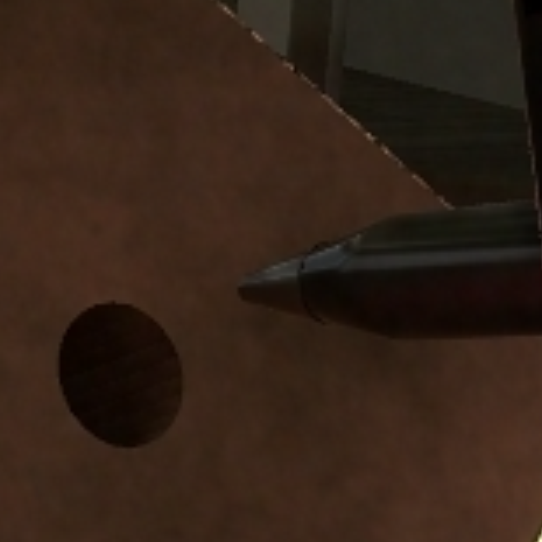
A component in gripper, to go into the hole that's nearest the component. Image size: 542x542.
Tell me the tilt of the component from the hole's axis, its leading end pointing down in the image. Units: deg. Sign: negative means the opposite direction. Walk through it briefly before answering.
Leading end at [248, 289]
30 mm back along its center line: [498, 270]
If it were straight, that would be at [462, 204]
The difference has a component of 74.6 px down in the image
At about 12.97 px/mm, that's 74.6 / 12.97 = 5.8 mm
Its rear end leans asin(5.8 / 30) = 11° that way, so its leading end points up in the image
=> -11

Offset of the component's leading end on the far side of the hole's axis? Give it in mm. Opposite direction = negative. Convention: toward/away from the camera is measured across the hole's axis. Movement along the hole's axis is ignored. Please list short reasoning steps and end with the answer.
Leading end at [248, 289], hole at [120, 375]
Gap along the axis ≈ 14.5 mm
Pushed straight in, it lands at [149, 328]
Its miss has a component of 43.8 px farther from the camera
Scale that way ≈ 10.07 px/mm
Offset = 43.8 / 10.07 = 4.3 mm
=> 4.3

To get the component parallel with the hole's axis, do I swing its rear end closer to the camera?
yes

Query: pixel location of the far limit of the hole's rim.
[177, 352]

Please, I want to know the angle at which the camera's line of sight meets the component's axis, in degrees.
40

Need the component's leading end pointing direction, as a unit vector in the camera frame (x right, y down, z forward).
[-0.66, 0.03, 0.75]

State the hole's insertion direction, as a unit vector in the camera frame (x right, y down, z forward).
[-0.57, 0.19, 0.80]

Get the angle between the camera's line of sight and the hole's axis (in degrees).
35

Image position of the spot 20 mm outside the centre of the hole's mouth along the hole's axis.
[257, 321]
